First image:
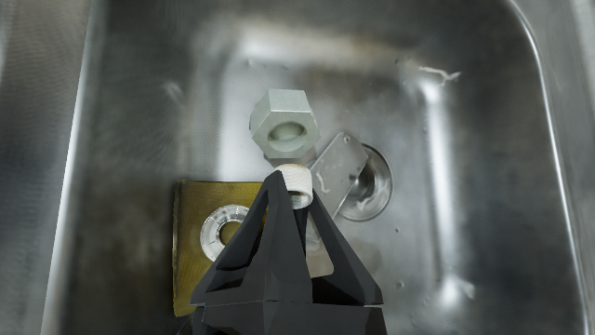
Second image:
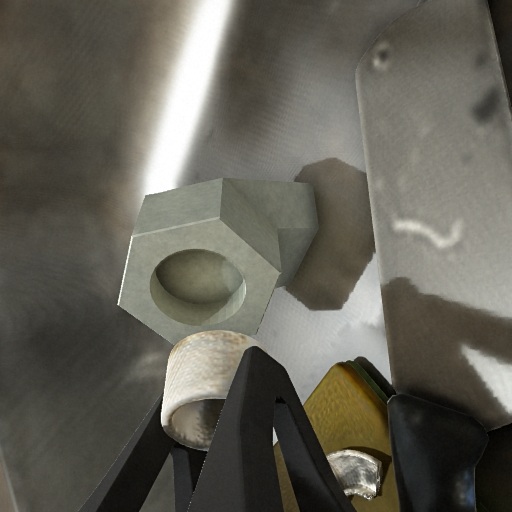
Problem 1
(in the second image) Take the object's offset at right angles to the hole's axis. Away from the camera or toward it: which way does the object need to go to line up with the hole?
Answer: toward

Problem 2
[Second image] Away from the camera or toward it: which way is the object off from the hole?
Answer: away

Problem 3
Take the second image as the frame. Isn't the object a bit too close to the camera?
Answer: No

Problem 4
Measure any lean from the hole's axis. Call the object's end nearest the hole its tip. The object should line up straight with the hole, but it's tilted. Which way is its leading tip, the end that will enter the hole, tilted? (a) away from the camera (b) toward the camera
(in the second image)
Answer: b

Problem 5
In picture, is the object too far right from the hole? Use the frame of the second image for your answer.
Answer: Yes

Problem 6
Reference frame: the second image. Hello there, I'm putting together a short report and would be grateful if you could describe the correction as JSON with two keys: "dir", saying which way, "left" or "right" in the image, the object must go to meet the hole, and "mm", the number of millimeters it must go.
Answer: {"dir": "left", "mm": 8.6}

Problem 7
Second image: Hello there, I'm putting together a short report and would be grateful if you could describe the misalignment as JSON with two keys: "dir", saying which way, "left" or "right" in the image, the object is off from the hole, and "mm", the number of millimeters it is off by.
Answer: {"dir": "right", "mm": 8.6}
